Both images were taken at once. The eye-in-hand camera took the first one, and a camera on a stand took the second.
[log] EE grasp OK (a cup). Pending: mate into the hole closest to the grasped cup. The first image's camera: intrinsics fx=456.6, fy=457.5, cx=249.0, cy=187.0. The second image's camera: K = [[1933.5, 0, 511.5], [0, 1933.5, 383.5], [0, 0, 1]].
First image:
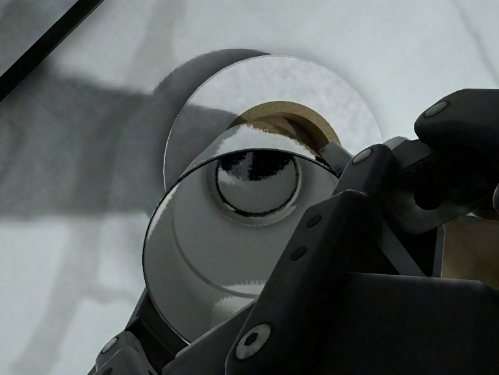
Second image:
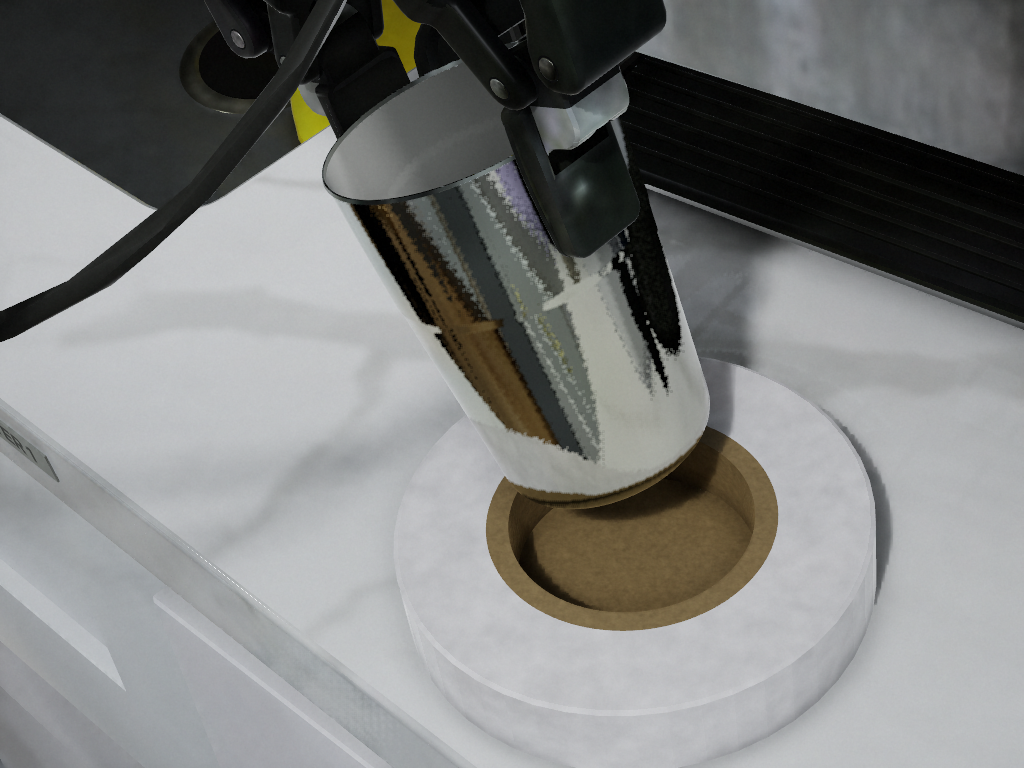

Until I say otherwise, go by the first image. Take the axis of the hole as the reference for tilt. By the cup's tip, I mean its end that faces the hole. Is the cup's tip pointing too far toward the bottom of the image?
No

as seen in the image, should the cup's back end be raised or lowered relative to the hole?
it should be raised.

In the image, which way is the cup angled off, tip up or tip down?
Tip up

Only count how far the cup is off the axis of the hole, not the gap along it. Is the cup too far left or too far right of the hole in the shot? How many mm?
Left, 15.1 mm

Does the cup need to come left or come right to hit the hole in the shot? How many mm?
Right, 15.1 mm

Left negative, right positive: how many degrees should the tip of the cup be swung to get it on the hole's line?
-12°

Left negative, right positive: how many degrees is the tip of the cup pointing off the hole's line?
12°

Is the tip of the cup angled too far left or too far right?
Too far right

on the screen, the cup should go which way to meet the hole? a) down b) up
b
